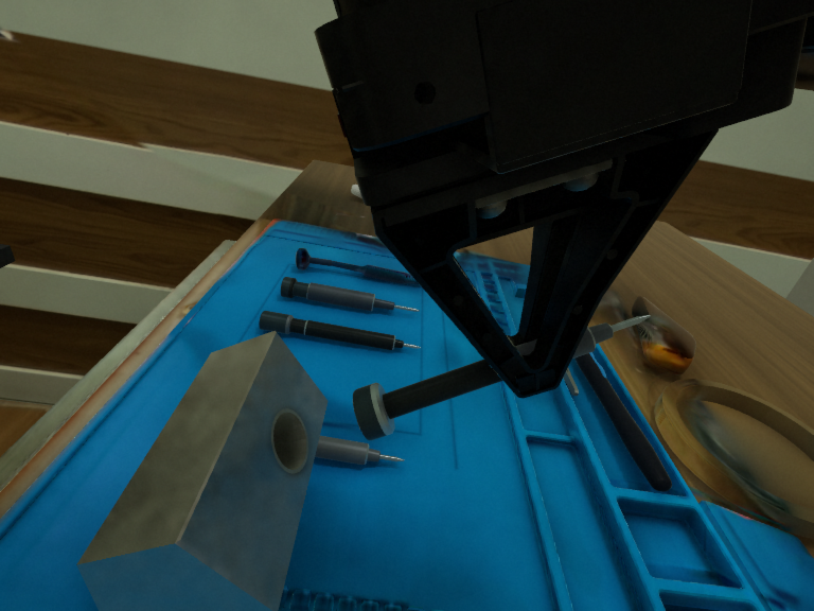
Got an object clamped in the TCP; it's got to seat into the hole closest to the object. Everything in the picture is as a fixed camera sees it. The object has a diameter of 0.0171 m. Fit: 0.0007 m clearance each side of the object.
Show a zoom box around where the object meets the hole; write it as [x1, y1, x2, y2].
[220, 251, 580, 611]
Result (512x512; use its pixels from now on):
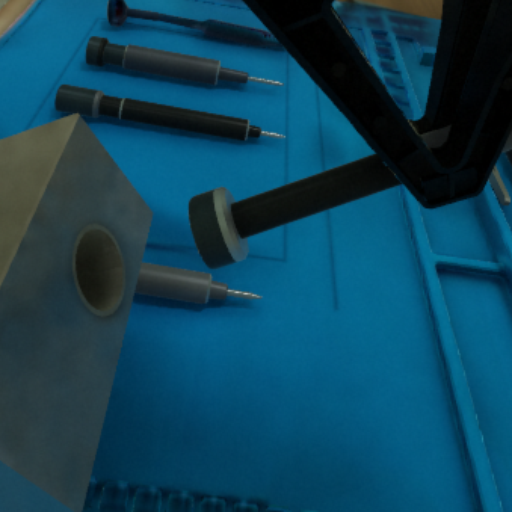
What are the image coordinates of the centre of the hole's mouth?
(100, 268)
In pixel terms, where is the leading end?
(200, 233)
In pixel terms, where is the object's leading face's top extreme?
(189, 197)
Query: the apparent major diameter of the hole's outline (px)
82 px
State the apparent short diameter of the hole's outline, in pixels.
46 px
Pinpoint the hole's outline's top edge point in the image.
(93, 228)
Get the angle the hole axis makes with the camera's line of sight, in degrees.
57 deg
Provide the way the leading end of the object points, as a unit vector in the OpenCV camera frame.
[-0.94, 0.34, 0.04]
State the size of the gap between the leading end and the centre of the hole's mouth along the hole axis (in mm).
24.2 mm
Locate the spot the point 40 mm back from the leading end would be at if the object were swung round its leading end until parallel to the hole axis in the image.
(367, 187)
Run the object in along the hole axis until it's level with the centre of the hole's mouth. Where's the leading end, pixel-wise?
(110, 258)
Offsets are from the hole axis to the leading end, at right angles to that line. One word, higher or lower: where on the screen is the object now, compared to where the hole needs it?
higher
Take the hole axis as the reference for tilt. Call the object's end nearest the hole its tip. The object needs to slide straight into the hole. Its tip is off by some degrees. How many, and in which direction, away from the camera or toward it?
10 degrees, toward the camera.
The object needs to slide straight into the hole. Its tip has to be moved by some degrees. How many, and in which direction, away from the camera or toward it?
10 degrees, away from the camera.
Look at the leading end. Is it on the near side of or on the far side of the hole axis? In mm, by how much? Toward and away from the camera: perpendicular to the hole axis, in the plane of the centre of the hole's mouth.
Far side, 4.7 mm
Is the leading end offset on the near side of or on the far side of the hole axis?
Far side
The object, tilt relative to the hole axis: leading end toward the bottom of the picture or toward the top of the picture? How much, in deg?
Down, 4 deg
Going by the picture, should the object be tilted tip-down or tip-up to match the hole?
tip-up
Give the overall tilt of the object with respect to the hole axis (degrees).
11 deg
